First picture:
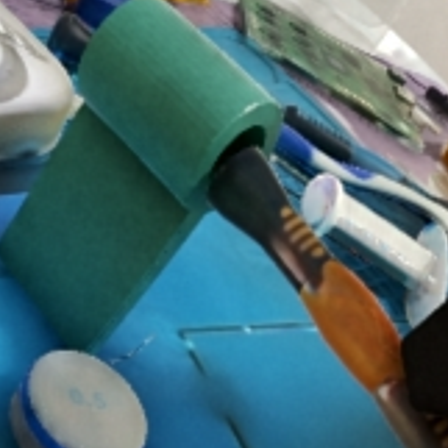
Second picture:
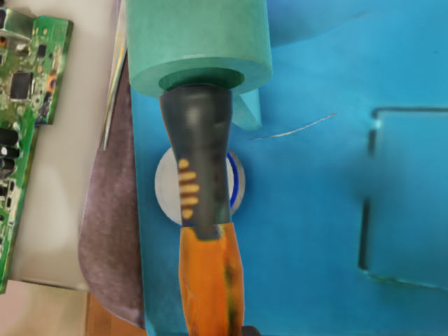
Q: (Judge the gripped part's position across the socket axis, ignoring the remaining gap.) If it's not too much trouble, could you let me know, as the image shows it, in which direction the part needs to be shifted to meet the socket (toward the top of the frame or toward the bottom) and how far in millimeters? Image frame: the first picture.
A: Toward the top of the frame, 3 mm

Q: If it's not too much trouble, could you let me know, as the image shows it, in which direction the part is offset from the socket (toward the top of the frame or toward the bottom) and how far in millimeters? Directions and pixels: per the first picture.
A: Toward the bottom of the frame, 3 mm

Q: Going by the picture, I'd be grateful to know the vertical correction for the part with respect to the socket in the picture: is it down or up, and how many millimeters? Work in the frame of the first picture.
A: Up, 3 mm

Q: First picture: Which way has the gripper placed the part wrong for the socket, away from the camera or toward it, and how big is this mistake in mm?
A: Toward the camera, 2 mm.

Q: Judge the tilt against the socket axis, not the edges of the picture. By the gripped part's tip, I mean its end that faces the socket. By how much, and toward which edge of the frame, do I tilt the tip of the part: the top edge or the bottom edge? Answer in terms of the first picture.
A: 2° toward the bottom edge

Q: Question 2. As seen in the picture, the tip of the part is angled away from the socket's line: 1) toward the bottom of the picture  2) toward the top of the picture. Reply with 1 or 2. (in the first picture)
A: 2

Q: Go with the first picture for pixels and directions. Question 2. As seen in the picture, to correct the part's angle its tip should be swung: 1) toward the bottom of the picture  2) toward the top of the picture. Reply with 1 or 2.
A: 1
